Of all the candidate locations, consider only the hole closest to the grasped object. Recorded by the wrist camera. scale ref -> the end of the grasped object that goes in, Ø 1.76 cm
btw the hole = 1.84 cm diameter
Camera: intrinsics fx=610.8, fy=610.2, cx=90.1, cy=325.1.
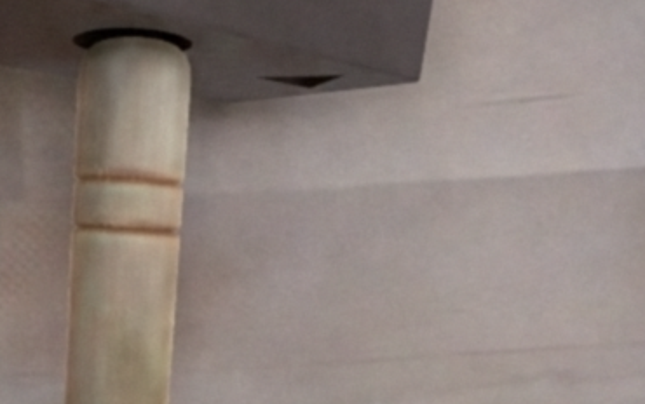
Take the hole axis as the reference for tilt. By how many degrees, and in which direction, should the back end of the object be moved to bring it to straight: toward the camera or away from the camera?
5°, away from the camera
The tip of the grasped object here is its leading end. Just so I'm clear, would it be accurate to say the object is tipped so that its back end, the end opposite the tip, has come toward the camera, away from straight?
Yes
